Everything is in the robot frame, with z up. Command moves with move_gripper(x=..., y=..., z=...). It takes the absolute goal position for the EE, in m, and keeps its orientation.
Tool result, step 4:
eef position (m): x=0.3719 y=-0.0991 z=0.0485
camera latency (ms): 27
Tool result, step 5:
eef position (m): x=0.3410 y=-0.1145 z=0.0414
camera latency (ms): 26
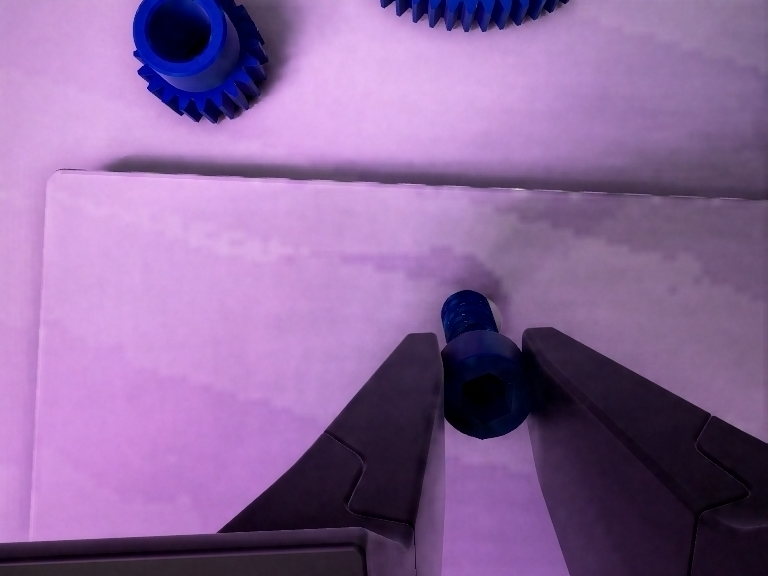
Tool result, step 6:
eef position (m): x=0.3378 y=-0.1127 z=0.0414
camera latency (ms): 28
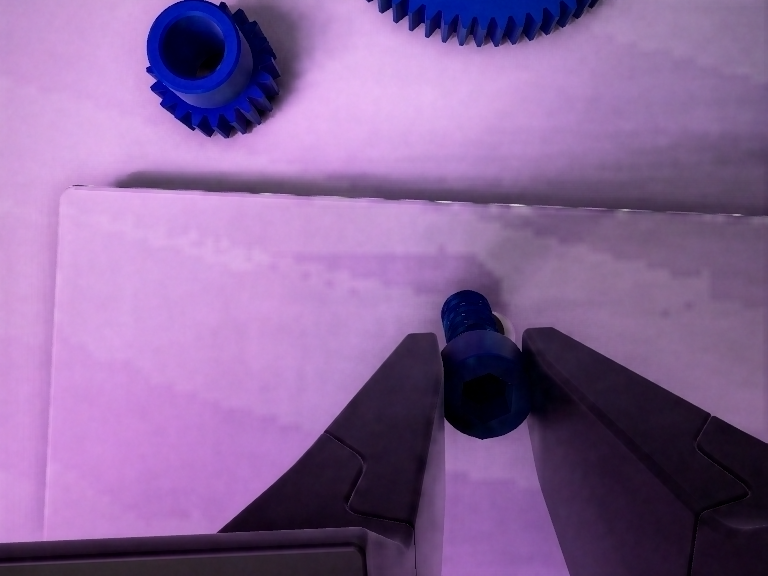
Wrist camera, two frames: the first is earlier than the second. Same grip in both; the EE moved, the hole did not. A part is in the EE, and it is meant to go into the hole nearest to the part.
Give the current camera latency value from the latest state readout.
28 ms
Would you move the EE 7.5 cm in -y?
move_gripper(x=0.3378, y=-0.1877, z=0.0414)
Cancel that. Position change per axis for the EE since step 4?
x=-0.0341 y=-0.0136 z=-0.0071
